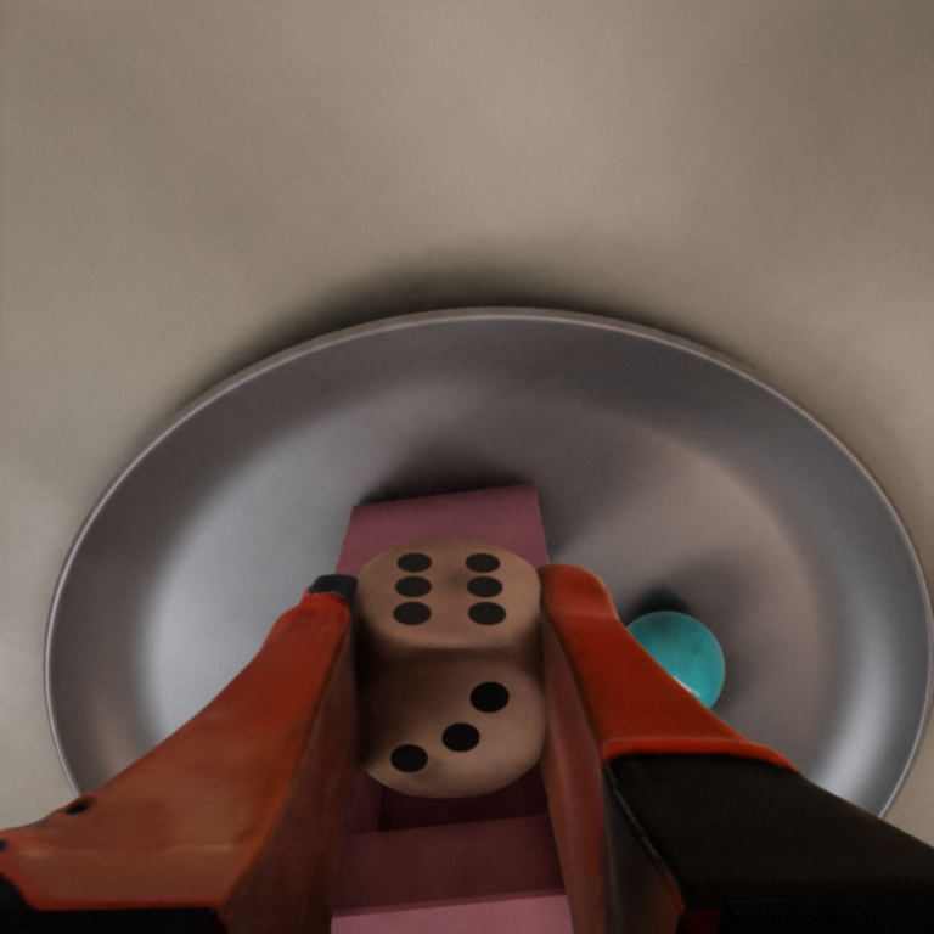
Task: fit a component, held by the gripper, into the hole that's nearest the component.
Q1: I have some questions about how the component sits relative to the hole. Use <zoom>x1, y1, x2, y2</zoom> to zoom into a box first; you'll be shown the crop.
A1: <zoom>200, 534, 600, 934</zoom>
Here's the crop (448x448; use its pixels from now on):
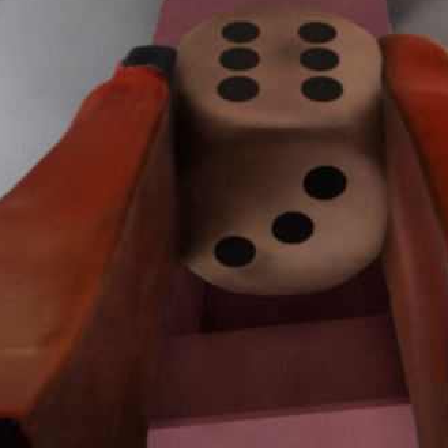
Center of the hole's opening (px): [278, 240]
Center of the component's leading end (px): [276, 220]
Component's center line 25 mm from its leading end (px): [279, 81]
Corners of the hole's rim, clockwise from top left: [188, 182], [372, 161], [391, 313], [163, 337]
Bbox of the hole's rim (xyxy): [163, 161, 391, 337]
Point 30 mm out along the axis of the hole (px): [245, 72]
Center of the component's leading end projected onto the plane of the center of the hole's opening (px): [280, 241]

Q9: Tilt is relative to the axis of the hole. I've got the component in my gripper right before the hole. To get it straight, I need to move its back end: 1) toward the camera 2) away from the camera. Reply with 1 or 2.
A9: 2

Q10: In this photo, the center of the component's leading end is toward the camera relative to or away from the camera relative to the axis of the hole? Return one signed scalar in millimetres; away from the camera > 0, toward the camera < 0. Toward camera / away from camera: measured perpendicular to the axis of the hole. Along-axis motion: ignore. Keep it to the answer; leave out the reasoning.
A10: -0.2

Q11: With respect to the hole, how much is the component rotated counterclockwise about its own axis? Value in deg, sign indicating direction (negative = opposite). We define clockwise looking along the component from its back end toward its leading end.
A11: 1
